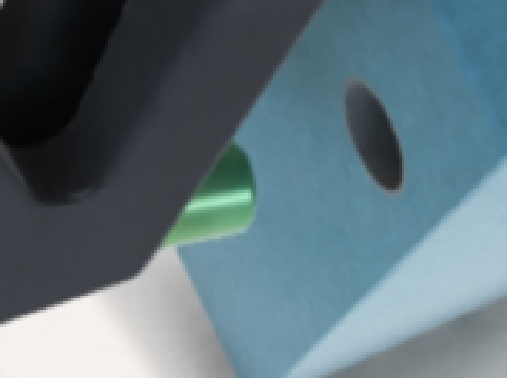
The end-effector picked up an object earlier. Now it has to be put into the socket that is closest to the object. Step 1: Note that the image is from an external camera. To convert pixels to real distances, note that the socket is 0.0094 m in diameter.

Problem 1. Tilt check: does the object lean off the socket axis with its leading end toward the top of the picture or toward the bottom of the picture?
down
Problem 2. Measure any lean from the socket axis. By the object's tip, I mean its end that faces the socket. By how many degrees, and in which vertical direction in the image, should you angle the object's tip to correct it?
10° up
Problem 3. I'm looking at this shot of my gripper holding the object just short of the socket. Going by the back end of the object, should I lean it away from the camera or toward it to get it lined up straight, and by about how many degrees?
Away from the camera, 11°
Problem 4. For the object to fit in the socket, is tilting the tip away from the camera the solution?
No
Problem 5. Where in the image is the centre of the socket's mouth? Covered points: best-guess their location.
(373, 137)
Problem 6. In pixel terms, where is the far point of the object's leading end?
(223, 189)
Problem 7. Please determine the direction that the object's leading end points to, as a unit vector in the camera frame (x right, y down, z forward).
[0.86, -0.23, 0.46]
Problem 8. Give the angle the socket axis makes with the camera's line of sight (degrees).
69 degrees
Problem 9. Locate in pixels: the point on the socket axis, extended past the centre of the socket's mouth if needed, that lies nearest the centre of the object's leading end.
(246, 189)
